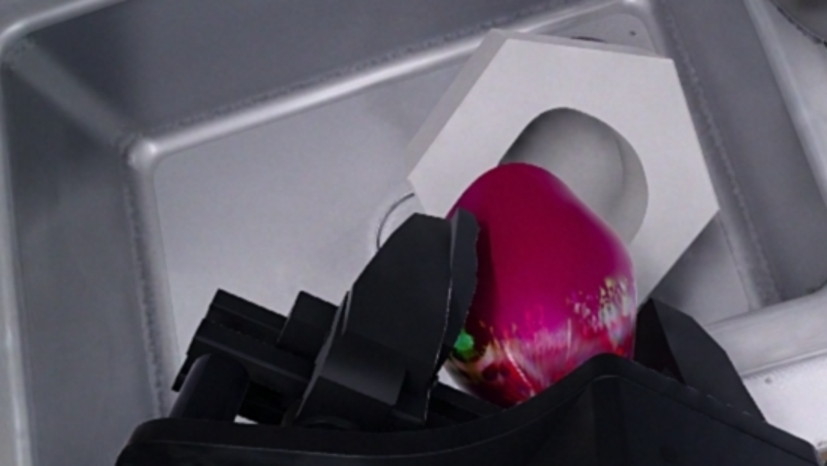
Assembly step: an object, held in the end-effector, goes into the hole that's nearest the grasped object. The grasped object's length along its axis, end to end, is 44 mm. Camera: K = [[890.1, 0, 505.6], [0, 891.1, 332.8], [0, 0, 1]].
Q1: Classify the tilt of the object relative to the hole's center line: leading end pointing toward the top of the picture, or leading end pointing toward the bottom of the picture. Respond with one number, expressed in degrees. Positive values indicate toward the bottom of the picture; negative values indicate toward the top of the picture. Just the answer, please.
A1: -10
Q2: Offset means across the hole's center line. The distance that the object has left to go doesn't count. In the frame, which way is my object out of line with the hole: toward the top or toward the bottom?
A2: top
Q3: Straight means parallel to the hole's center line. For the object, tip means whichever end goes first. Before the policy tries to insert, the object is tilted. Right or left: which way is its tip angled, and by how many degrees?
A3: Right, 8 degrees
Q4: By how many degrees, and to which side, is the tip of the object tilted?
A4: 8° to the right
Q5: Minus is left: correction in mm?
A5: 20.7 mm
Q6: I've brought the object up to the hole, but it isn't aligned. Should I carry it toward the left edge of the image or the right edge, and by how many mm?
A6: The right edge, 20.7 mm
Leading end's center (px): x=527, y=266
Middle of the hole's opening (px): x=568, y=194
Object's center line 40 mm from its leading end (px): x=532, y=387
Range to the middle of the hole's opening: 23.6 cm
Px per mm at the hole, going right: 3.8
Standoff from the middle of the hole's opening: 59.9 mm
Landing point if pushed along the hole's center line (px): x=490, y=191
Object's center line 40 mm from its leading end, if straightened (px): x=569, y=349
